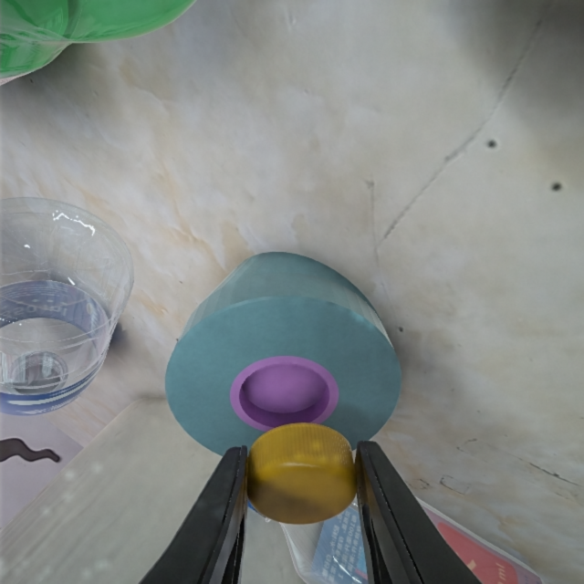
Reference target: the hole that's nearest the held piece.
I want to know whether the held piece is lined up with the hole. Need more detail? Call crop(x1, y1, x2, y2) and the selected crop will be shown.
crop(170, 334, 420, 584)
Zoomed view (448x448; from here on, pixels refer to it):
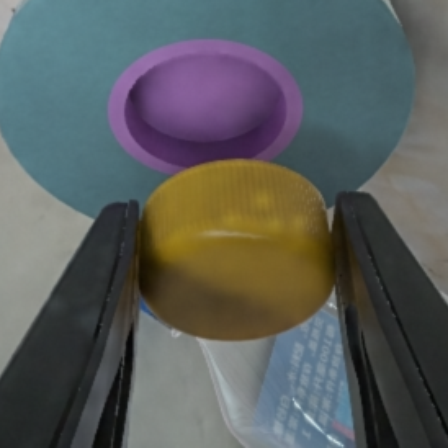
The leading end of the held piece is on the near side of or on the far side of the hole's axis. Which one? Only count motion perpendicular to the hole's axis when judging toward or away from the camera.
far side
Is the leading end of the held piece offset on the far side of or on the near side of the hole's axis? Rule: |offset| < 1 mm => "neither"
far side
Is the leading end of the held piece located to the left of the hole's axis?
no
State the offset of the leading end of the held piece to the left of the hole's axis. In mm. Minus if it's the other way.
-4.3
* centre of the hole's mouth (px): (205, 114)
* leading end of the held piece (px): (234, 221)
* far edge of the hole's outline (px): (208, 169)
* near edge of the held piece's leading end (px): (233, 158)
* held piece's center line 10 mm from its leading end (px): (237, 284)
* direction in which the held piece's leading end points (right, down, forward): [-0.03, -0.48, 0.87]
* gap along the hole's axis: 20.8 mm
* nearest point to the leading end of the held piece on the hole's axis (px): (206, 215)
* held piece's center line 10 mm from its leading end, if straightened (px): (237, 285)
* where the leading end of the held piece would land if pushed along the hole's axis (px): (228, 120)
